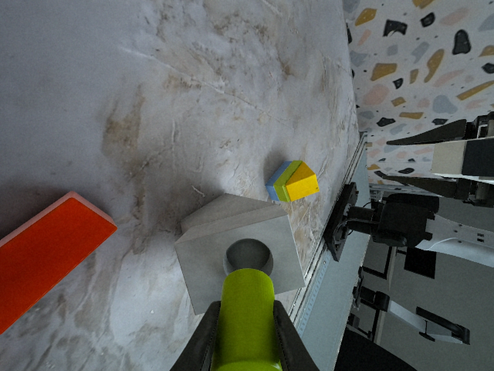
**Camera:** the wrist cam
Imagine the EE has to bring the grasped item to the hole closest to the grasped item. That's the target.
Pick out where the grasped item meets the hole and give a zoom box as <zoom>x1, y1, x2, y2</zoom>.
<zoom>130, 190, 310, 370</zoom>
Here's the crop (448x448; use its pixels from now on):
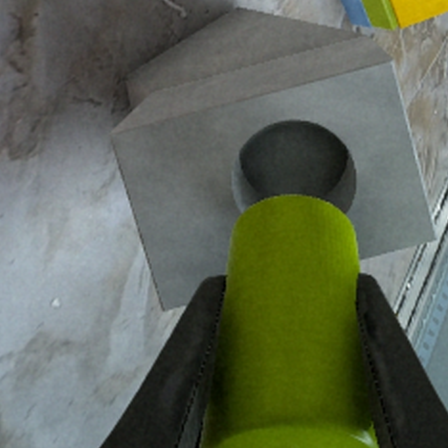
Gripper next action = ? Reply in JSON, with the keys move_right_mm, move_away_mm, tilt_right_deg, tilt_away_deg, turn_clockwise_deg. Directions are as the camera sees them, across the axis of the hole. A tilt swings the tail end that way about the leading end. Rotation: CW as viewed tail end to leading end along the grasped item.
{"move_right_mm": 0.5, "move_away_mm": -7.1, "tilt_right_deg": 1, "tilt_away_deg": -20, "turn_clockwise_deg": 0}
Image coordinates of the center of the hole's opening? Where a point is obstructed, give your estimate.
(294, 181)
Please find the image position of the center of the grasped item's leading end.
(293, 236)
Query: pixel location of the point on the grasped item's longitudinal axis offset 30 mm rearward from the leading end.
(292, 405)
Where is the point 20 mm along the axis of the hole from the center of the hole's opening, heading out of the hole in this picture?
(295, 230)
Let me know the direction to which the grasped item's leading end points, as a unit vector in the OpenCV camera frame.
[0.01, -0.41, 0.91]
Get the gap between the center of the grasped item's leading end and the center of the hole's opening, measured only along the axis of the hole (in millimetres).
11 mm
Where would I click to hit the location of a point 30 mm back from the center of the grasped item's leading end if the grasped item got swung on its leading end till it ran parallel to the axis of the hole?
(295, 356)
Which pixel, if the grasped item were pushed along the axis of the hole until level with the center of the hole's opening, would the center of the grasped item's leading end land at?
(292, 208)
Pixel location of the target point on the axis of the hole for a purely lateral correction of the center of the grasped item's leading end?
(294, 206)
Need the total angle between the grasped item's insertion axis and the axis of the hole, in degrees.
20 degrees
